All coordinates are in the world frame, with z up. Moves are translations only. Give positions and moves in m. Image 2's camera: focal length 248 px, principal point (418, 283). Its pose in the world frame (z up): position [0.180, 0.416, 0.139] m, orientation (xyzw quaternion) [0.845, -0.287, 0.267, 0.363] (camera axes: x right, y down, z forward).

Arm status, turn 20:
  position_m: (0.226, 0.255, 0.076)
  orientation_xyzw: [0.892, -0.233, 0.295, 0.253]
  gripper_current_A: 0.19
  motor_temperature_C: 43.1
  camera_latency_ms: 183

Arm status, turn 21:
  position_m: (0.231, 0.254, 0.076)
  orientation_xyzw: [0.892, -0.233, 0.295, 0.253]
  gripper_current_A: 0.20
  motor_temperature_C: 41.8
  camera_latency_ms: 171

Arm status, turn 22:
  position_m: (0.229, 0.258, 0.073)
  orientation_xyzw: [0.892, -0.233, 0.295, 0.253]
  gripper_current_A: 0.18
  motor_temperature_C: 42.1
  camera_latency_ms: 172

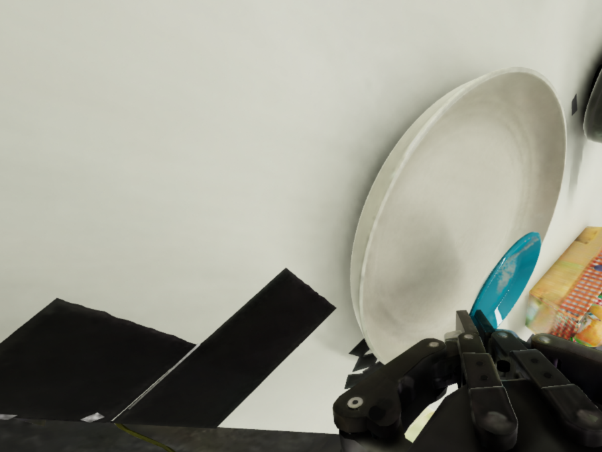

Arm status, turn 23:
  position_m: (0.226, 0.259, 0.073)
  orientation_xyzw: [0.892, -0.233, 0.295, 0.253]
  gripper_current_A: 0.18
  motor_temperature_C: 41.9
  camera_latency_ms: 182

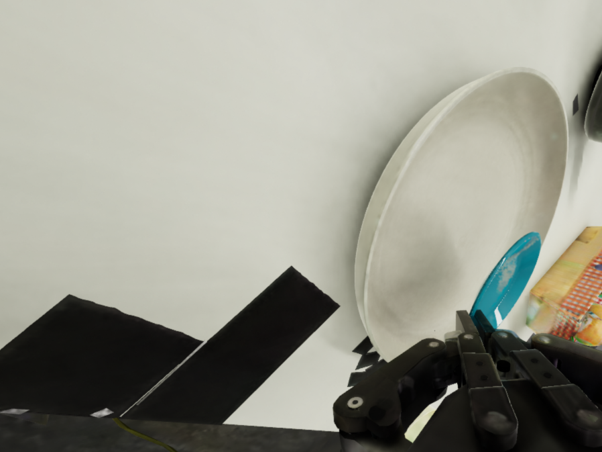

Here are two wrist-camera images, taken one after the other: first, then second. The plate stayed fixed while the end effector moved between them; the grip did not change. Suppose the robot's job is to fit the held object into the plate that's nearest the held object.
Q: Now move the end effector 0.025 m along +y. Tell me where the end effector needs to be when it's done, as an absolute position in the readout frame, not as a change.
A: (0.226, 0.284, 0.073)
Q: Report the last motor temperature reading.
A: 41.9 C
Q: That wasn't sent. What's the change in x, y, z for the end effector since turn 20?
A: (0.000, 0.004, -0.003)
